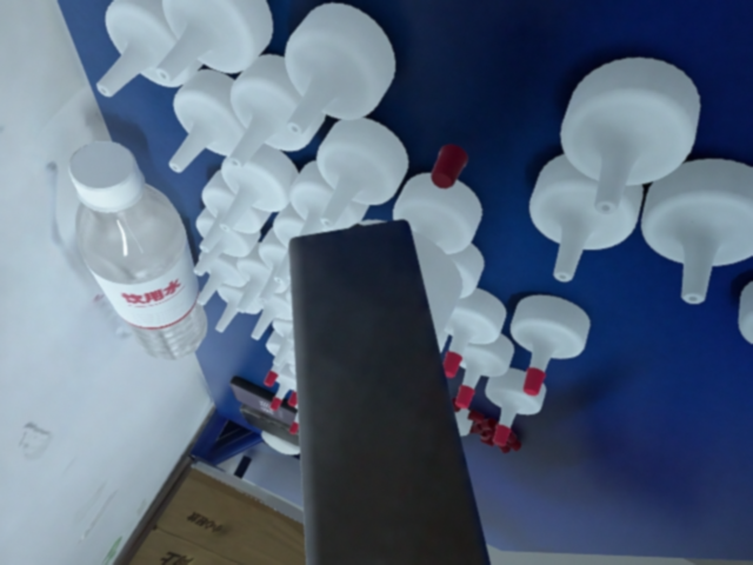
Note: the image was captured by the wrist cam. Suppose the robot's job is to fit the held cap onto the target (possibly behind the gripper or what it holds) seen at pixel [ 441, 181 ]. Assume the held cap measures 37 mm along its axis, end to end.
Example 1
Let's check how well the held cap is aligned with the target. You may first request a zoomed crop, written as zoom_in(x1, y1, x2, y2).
zoom_in(330, 110, 560, 340)
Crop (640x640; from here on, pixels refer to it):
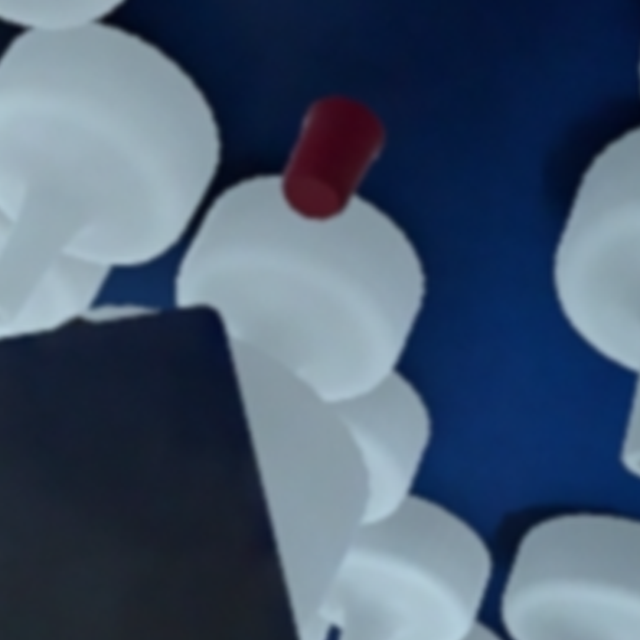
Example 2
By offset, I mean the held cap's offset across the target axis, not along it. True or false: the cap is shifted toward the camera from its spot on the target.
False
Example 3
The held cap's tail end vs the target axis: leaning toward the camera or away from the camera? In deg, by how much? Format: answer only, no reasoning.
Away, 1°
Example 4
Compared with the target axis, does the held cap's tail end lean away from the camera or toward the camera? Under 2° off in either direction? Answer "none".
none
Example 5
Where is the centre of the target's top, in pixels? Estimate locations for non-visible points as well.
(311, 199)
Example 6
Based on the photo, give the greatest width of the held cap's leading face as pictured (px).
363 px
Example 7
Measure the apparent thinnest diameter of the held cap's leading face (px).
182 px
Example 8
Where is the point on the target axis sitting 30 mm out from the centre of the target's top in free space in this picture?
(196, 438)
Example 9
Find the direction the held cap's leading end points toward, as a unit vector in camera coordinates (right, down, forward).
[0.44, -0.78, 0.45]
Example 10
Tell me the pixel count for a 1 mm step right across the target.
10.3
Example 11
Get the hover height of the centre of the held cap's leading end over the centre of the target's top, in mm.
27 mm
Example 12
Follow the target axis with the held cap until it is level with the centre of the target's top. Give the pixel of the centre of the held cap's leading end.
(300, 223)
